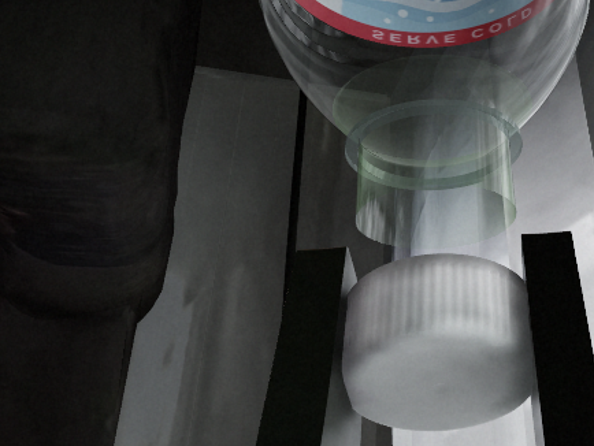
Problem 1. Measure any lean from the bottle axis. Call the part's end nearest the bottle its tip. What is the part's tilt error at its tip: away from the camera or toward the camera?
The tip is off by 16.4° away from the camera.
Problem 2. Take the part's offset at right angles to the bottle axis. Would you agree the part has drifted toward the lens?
No
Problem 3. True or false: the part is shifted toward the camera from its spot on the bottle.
False
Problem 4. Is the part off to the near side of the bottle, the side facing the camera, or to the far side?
far
